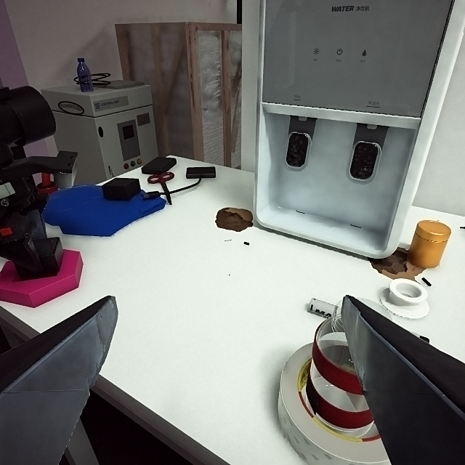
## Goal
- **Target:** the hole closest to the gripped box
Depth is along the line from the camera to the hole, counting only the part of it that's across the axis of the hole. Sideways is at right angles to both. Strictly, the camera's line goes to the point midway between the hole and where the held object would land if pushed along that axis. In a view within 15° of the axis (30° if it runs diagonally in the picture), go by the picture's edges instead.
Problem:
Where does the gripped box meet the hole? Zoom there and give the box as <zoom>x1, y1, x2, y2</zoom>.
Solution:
<zoom>0, 200, 110, 310</zoom>
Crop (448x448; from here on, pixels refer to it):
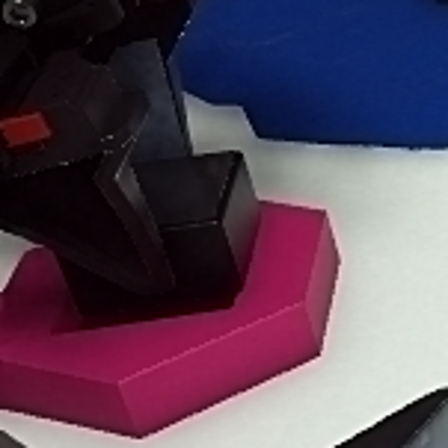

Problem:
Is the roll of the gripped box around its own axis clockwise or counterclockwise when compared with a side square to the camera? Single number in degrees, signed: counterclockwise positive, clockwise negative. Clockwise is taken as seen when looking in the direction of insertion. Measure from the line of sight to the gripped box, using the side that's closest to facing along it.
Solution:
-19

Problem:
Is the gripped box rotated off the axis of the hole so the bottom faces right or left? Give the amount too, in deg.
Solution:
0 deg

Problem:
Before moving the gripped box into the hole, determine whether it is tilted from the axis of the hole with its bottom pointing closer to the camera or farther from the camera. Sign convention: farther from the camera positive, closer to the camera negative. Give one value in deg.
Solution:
0

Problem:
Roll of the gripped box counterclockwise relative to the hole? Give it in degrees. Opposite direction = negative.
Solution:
+1

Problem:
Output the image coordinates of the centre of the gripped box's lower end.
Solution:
(176, 266)

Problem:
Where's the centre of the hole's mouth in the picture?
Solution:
(159, 275)

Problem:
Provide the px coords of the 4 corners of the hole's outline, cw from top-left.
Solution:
(92, 244), (259, 221), (232, 308), (47, 336)

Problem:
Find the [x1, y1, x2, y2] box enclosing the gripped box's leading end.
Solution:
[79, 217, 264, 320]

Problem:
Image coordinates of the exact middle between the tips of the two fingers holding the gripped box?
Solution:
(170, 252)

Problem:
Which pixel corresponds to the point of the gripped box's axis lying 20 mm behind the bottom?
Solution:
(159, 218)

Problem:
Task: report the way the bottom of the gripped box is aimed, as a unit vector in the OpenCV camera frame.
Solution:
[0.00, 0.86, 0.51]

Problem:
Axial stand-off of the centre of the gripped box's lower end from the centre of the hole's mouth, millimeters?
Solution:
0.5 mm

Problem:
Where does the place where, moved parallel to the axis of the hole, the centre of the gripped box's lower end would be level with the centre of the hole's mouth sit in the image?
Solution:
(177, 267)

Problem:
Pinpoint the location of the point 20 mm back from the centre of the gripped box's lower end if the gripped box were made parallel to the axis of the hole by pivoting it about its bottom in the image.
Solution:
(159, 218)
